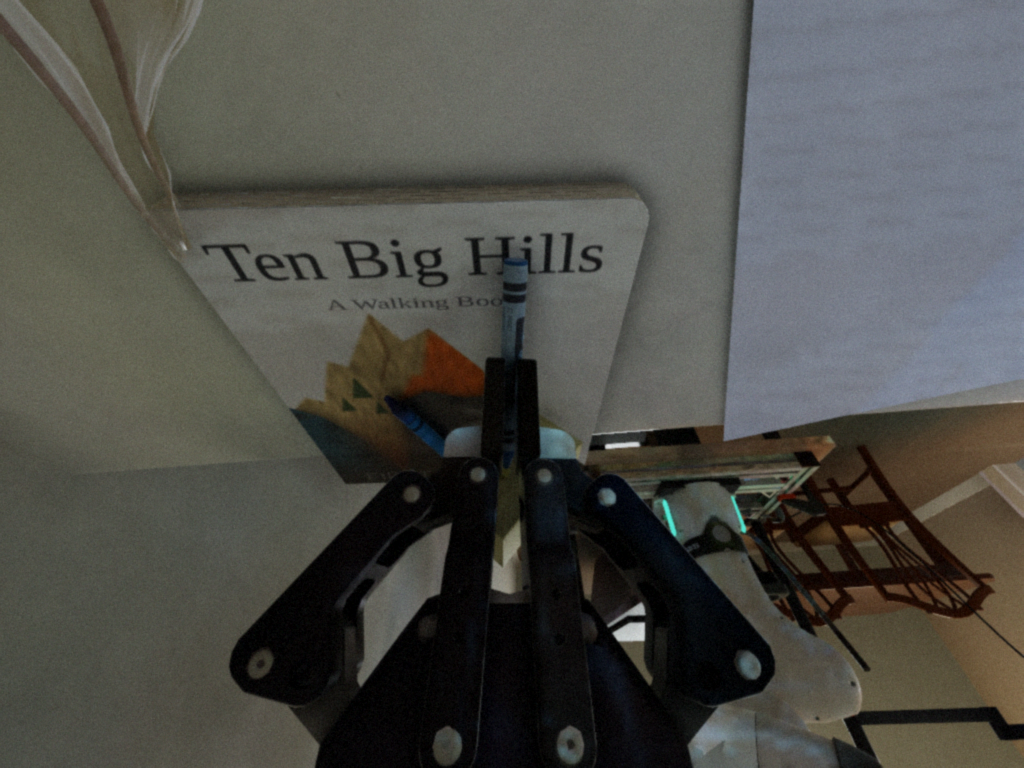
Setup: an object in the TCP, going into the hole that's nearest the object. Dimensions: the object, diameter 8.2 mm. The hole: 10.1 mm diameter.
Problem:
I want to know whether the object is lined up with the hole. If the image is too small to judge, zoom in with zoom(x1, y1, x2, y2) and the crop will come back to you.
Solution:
zoom(460, 410, 560, 510)
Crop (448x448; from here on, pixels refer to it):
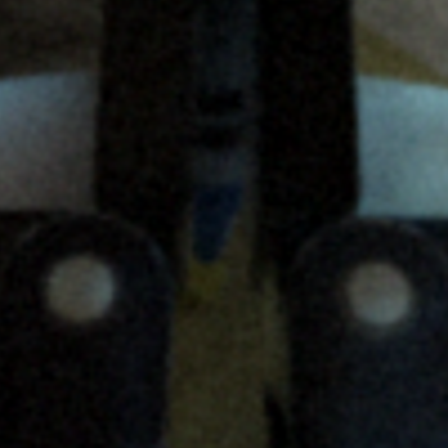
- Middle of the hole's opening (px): x=174, y=269
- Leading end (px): x=207, y=259
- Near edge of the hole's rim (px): x=173, y=314
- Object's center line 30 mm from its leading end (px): x=218, y=11
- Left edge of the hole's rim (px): x=124, y=269
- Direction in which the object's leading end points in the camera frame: [-0.04, 0.87, 0.49]
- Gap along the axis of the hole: 3 mm
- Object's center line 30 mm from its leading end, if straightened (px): x=209, y=87
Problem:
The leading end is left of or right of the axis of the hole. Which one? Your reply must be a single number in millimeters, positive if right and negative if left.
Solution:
3
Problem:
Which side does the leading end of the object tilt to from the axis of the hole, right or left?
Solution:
Left
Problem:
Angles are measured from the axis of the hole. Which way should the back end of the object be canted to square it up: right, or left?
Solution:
It should be canted left.
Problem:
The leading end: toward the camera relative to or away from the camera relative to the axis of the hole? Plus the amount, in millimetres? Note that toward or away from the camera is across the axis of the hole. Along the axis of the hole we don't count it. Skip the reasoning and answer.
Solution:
Toward, 1 mm
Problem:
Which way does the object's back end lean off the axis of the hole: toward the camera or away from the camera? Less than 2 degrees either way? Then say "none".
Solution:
Away
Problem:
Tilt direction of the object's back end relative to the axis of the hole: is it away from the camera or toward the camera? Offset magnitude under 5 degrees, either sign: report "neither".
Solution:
Away
